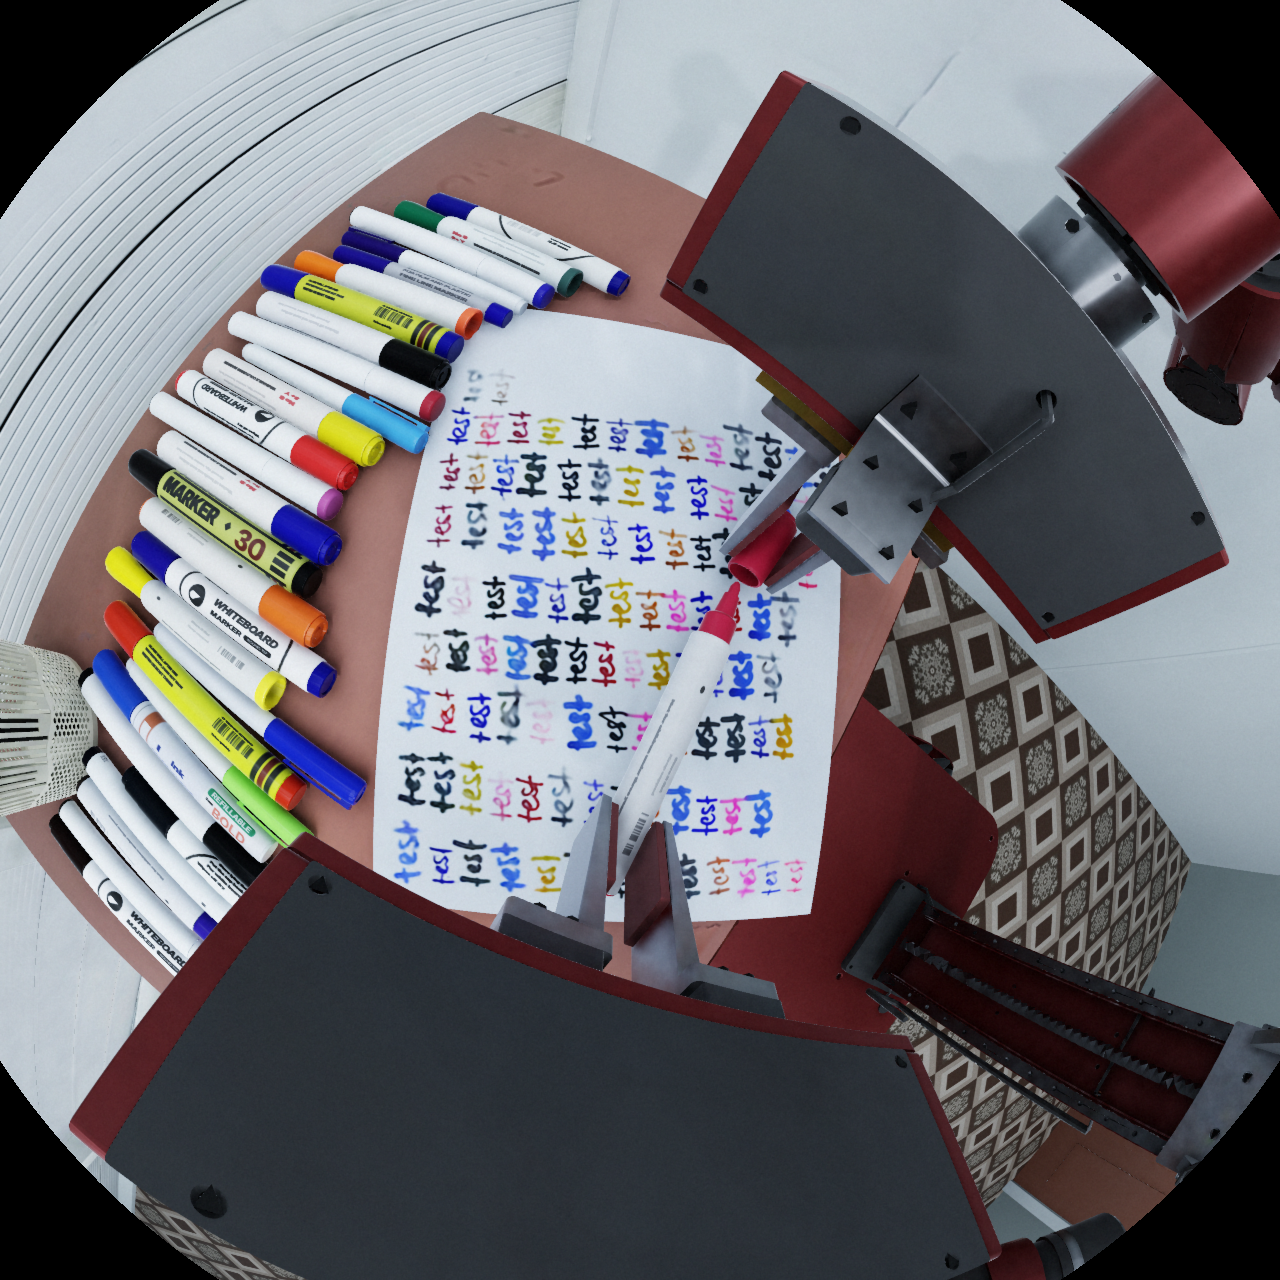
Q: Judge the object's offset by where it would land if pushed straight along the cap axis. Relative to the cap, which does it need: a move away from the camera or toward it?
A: away
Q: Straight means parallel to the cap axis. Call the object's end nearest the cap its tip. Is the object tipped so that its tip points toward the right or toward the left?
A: Its tip points toward the left.
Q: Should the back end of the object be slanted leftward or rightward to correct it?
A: It should be slanted leftward.
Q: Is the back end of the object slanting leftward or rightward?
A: It slants rightward.
